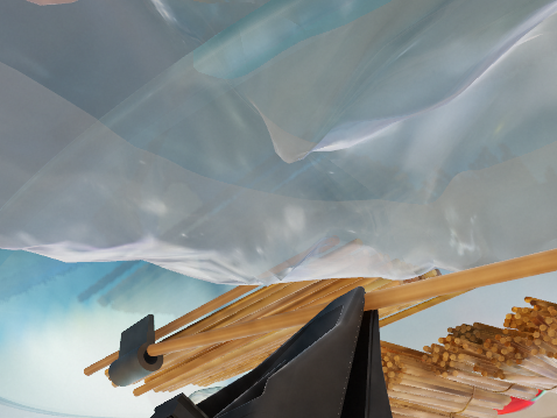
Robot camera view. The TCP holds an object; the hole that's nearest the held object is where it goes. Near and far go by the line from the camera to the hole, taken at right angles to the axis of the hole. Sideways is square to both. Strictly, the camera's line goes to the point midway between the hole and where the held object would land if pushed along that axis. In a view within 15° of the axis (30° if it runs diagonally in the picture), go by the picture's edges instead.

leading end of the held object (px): x=152, y=350
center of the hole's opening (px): x=150, y=356
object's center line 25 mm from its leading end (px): x=170, y=346
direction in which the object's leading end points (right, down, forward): [-0.51, 0.17, 0.84]
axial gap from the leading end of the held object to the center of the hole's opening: 7.6 mm
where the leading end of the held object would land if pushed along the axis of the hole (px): x=146, y=353
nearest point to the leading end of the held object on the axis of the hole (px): x=156, y=353

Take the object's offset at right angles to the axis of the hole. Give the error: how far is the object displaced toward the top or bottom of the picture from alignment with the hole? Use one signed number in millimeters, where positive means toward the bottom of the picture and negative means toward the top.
-2.8 mm

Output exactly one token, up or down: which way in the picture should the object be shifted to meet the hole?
down

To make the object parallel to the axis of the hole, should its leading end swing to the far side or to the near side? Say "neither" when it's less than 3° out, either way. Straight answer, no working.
near side

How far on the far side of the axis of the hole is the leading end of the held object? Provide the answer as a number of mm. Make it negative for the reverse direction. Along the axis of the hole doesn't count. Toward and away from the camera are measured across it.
-1.7
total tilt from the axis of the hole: 12.6°
